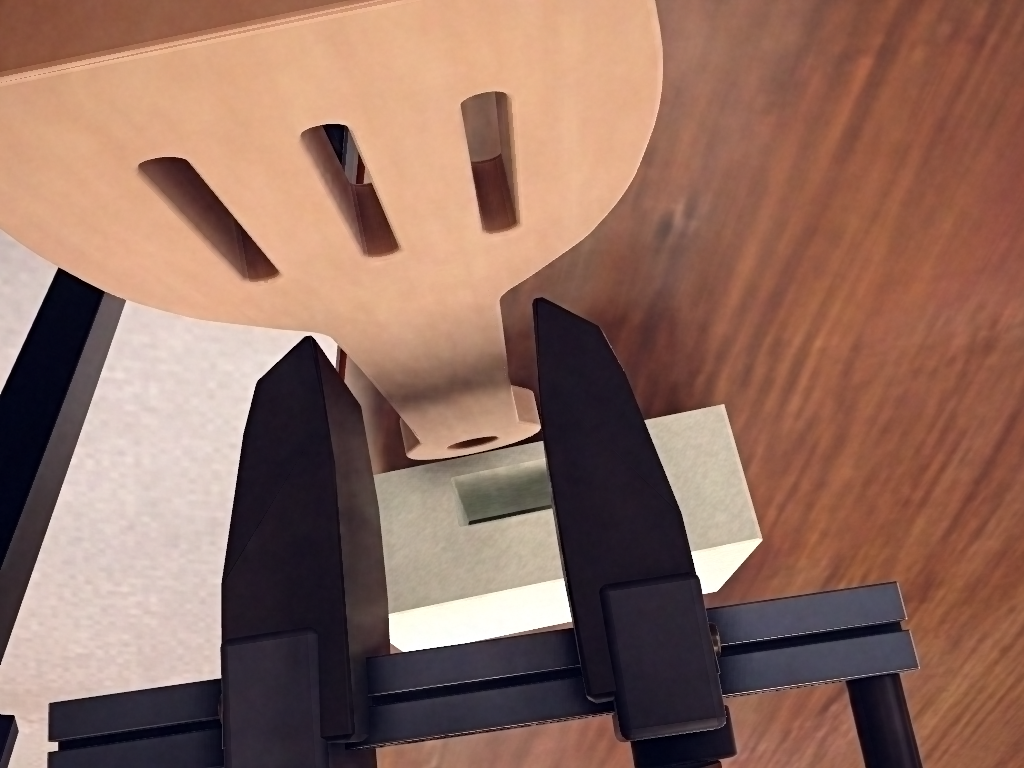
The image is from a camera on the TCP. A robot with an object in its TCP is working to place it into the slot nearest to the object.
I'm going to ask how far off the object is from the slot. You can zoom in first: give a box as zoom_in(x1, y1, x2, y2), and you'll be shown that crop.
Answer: zoom_in(200, 130, 750, 680)
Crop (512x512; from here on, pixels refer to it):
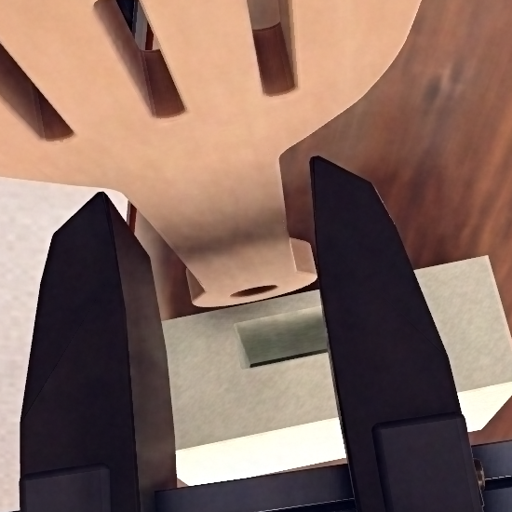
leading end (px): (256, 284)
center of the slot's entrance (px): (302, 333)
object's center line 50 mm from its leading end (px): (234, 236)
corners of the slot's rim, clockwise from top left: (232, 323), (362, 297), (373, 342), (241, 369)
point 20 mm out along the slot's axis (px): (298, 307)
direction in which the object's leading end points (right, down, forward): [0.03, 0.20, 0.98]
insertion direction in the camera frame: [0.05, 0.34, 0.94]
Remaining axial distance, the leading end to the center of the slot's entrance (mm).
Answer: Unclear when looking along the axis: about 0 to 20 mm. A side view would help.
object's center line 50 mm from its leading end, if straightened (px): (230, 191)
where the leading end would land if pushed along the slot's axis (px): (258, 291)
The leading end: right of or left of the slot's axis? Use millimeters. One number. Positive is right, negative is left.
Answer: -7.3
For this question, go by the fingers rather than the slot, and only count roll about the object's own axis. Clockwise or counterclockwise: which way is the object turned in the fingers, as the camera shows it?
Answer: counterclockwise
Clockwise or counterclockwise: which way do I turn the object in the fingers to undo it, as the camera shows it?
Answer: clockwise
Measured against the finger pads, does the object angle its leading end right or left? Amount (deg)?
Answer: left, 1 deg
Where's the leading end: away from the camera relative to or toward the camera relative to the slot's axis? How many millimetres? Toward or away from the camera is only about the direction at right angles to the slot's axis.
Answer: away, 11.0 mm
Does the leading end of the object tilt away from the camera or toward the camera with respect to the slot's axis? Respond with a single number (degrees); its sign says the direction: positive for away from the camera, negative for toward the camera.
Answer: 9
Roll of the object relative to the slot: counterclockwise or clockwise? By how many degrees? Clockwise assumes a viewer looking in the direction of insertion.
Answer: counterclockwise, 1 deg
